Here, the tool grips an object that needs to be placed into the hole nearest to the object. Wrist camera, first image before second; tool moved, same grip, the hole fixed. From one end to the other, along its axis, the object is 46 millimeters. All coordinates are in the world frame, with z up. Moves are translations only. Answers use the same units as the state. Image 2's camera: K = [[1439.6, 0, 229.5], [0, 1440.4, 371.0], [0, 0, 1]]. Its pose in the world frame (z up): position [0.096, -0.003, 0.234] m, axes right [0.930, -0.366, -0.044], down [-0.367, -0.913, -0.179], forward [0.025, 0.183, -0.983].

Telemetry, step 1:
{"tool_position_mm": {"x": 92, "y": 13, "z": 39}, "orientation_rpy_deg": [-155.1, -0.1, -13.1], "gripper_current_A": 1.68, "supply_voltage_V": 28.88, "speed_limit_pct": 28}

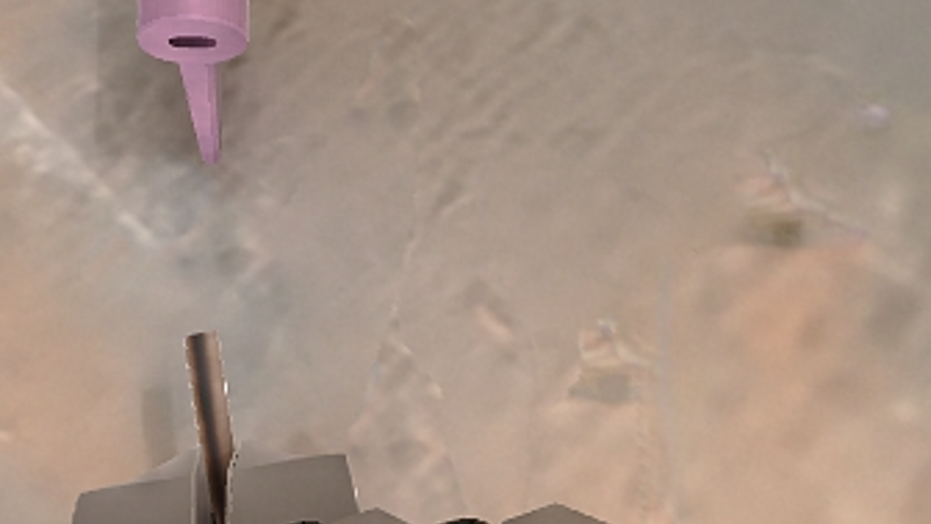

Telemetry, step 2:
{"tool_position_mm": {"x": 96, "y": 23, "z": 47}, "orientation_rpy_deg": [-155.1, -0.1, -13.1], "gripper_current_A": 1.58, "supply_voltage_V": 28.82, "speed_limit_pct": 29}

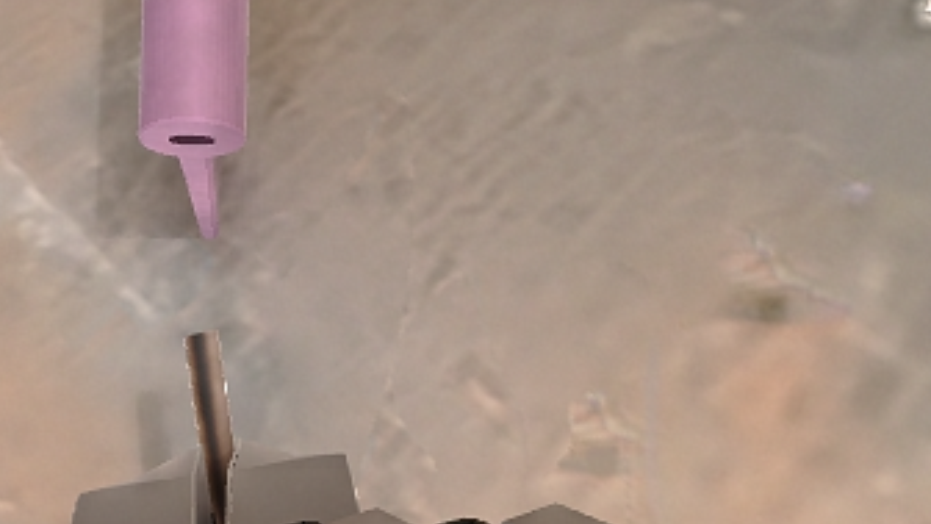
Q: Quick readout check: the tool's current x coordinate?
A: 96
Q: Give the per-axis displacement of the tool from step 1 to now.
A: {"x": 4, "y": 10, "z": 8}
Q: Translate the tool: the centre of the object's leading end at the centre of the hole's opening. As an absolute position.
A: {"x": 105, "y": 48, "z": 47}
